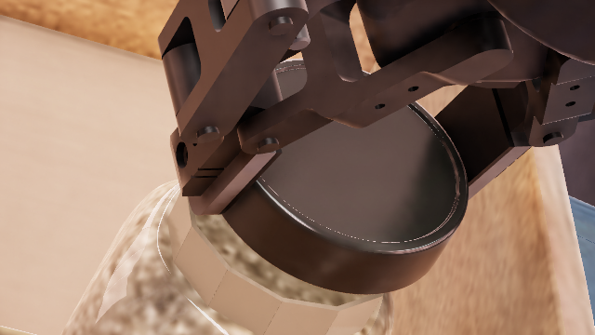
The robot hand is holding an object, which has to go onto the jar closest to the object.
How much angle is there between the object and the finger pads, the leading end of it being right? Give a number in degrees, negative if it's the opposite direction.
-1
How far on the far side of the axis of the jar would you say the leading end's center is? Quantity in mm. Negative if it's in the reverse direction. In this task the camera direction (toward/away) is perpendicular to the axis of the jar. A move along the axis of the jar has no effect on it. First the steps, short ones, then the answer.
Leading end at (325, 194), jar at (293, 222)
Gap along the axis ≈ 7.0 mm
Pushed straight on, it lands at (315, 213)
Its miss has a component of 18.6 px away from the camera
Scale that way ≈ 2.42 px/mm
Offset = 18.6 / 2.42 = 7.7 mm
Answer: 7.7
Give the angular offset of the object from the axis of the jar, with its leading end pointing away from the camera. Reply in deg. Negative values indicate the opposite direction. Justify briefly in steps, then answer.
If it were straight, the object would be seen about 53° from end-on
It's seen about 49° from end-on
Its top leans 53 - 49 = 4° towards the camera, so its leading end points away from the camera
Answer: 4
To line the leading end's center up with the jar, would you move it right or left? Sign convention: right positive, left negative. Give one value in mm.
-3.8
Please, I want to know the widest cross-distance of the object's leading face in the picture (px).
257
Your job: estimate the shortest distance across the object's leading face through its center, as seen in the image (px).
168
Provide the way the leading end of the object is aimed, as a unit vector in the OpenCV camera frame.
[-0.36, 0.66, 0.65]
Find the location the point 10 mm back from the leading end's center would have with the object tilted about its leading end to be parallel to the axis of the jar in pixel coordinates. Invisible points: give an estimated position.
(340, 166)
